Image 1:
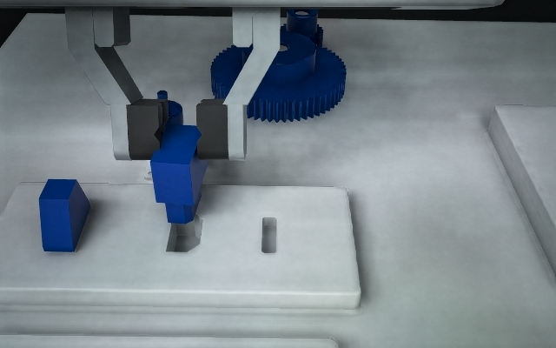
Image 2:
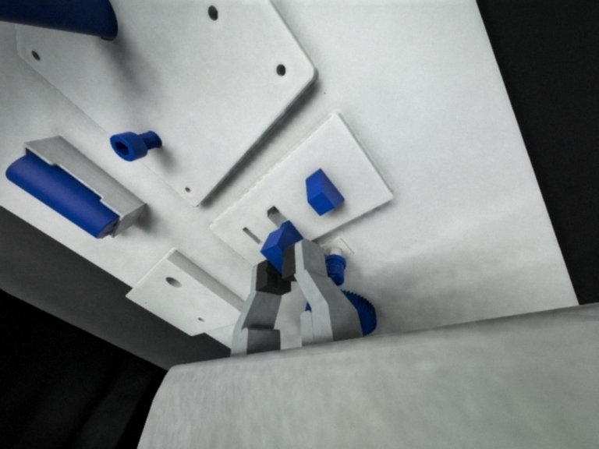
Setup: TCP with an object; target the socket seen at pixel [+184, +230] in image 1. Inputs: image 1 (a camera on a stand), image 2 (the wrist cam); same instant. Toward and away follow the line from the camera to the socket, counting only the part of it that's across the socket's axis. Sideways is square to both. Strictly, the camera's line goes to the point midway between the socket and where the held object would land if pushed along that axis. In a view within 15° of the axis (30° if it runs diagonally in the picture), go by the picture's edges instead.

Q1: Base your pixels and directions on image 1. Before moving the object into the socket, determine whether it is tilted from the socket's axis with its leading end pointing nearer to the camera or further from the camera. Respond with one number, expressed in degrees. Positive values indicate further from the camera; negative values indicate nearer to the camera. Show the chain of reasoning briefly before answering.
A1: If it were straight, the object would be seen about 49° from end-on
It's seen about 50° from end-on
Its rear end leans 50 - 49 = 1° further from the camera, so its leading end points nearer to the camera
Answer: -1

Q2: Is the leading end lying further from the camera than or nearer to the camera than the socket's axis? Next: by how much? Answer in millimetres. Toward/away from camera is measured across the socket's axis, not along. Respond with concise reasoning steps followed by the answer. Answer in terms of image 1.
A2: Image 1: leading end at [185, 207], socket at [184, 230]
Image 2: leading end at [291, 231], socket at [279, 220]
Let g be the gap along the axis, d the offset away from image 1's camera, and s the offset to the right in image 1
s ≈ 1.1 mm
In image 1 it looks 7.8 mm out along the axis: 0.73 g + 0.68 d = 7.8
In image 2 it looks 10.5 mm across the axis (right is positive): 0.98 d - 0.19 s = 10.5
Solving: g = 0.5 mm, d = 10.9 mm
Answer: 10.9 mm further
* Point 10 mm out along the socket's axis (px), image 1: [182, 207]
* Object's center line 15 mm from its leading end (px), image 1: [181, 171]
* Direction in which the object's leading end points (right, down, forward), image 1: [0.00, 0.79, 0.61]
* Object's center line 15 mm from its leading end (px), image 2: [285, 247]
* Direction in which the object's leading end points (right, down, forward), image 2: [0.21, -0.59, 0.78]
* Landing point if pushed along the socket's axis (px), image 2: [292, 231]
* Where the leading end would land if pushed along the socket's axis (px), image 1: [185, 208]
